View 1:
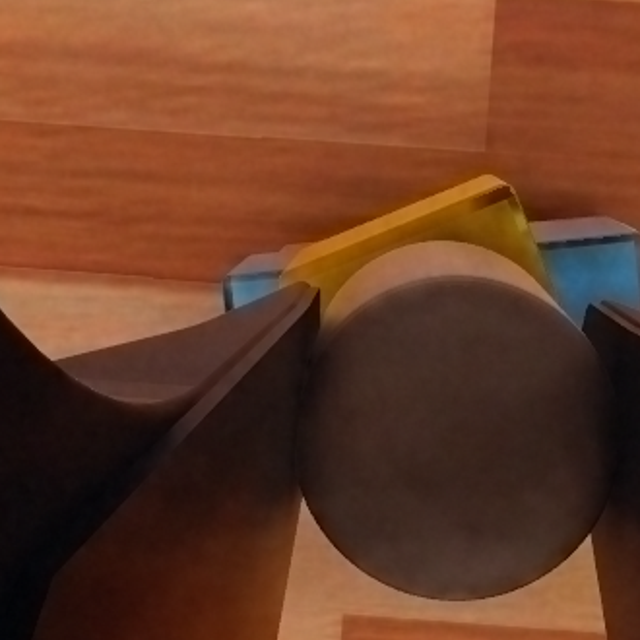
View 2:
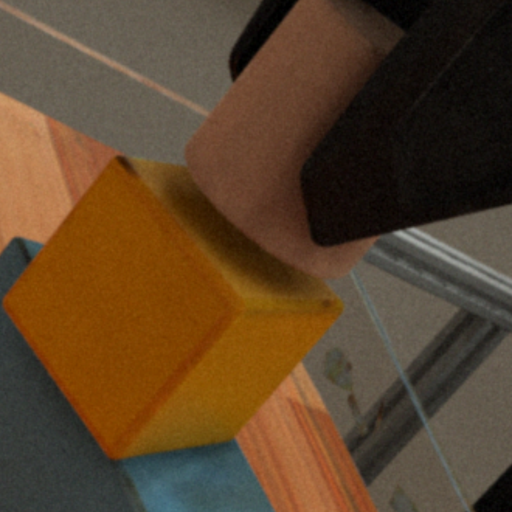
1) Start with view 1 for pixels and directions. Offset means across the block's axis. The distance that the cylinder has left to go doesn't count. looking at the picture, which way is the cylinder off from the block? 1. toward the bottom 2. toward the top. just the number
1
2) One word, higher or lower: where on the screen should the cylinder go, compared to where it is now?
higher
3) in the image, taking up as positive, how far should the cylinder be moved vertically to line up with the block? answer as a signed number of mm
+2 mm
